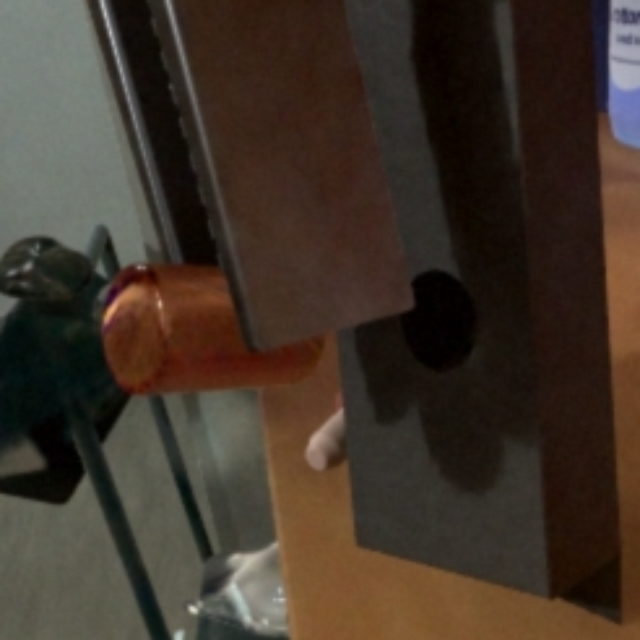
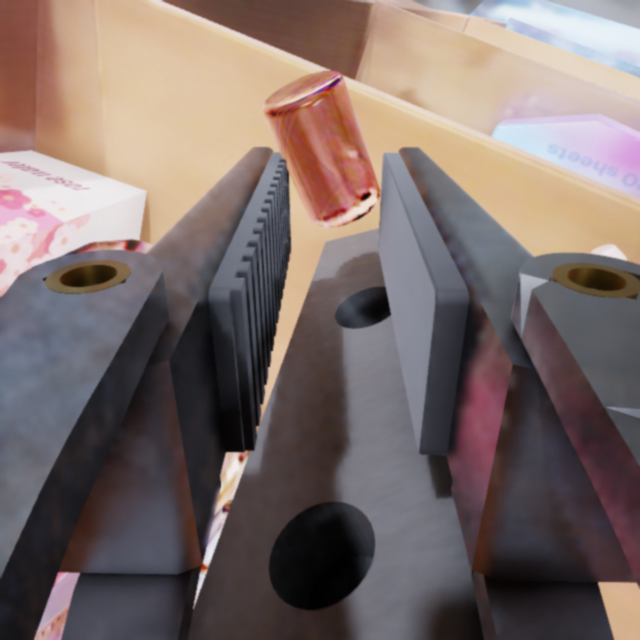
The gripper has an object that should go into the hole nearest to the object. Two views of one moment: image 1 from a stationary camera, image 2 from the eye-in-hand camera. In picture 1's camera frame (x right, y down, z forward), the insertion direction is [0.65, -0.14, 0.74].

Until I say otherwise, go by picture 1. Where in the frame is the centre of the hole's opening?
(437, 321)

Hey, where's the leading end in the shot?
(294, 328)

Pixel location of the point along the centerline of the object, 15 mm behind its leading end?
(200, 328)

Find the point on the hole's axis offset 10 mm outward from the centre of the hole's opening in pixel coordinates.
(394, 330)

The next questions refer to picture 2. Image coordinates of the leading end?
(345, 206)

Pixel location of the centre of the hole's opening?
(367, 306)

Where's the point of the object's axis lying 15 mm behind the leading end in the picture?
(319, 138)

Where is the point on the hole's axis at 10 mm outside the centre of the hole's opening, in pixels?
(353, 270)

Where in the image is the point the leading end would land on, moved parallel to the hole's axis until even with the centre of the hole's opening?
(382, 309)

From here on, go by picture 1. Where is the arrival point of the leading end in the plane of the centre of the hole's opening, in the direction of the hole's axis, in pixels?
(418, 305)

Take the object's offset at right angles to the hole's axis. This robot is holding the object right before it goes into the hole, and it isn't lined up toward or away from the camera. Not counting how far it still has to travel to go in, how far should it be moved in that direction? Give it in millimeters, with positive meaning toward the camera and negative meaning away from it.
+3.4 mm

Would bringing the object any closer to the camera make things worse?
No

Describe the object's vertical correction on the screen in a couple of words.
Move it down

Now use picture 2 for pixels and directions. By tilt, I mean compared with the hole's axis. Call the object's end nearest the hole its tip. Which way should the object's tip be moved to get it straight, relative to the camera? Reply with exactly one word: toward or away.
toward

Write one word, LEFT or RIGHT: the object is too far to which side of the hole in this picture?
RIGHT

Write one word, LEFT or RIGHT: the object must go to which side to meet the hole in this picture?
LEFT
